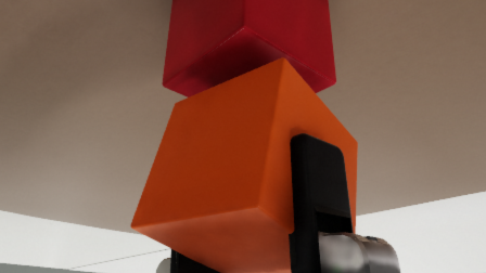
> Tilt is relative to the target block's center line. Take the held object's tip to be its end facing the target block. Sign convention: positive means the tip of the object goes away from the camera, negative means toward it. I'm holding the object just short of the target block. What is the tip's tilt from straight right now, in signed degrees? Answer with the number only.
9
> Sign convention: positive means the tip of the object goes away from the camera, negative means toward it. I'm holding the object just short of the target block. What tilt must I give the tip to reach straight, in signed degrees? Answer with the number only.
-9
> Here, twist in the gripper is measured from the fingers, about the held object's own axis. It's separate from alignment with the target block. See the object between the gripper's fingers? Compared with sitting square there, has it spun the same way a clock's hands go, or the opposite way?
It has spun the same way as a clock's hands, by 6°.
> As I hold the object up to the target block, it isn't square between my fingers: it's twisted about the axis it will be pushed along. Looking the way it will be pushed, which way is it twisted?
Clockwise
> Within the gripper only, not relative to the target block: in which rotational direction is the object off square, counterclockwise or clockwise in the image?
Clockwise
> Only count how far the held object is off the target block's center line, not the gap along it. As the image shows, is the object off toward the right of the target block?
Yes
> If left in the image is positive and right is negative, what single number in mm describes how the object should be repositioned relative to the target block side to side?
+6.7 mm
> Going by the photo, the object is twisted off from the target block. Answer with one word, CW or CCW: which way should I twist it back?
CCW
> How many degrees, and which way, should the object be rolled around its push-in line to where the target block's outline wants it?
8° counterclockwise.
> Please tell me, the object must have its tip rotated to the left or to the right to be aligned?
To the left.
